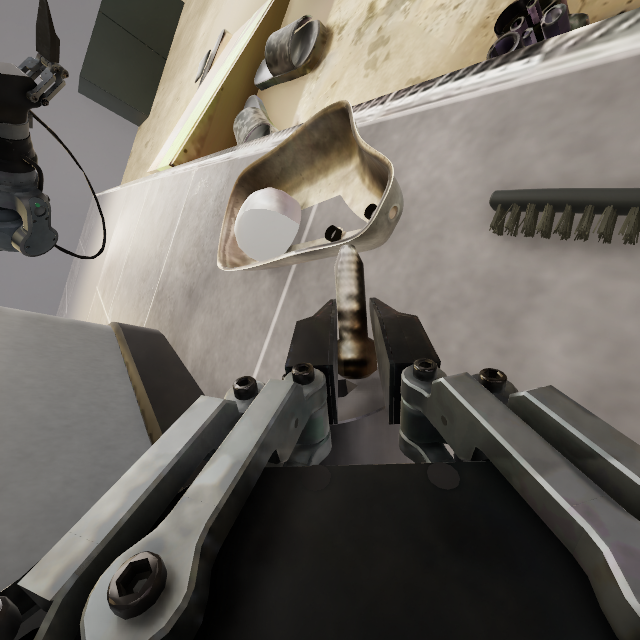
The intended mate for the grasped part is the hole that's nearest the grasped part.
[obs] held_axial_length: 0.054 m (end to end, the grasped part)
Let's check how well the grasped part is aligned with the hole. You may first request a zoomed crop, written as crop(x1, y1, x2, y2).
crop(220, 180, 470, 430)
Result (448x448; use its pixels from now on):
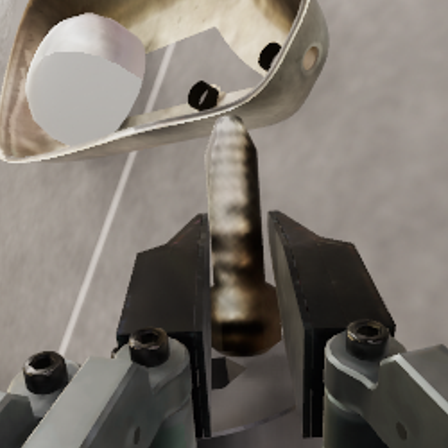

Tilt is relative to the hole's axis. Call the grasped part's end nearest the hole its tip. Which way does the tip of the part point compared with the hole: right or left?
Left

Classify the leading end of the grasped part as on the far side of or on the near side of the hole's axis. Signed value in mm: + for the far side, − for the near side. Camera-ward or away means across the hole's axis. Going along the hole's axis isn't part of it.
-1

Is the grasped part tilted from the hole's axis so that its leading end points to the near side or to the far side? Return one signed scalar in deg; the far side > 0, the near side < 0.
-5
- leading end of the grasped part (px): x=243, y=352
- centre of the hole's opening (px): x=201, y=374
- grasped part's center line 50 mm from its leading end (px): x=229, y=136
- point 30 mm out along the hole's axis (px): x=179, y=252
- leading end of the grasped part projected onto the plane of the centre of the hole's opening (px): x=246, y=369
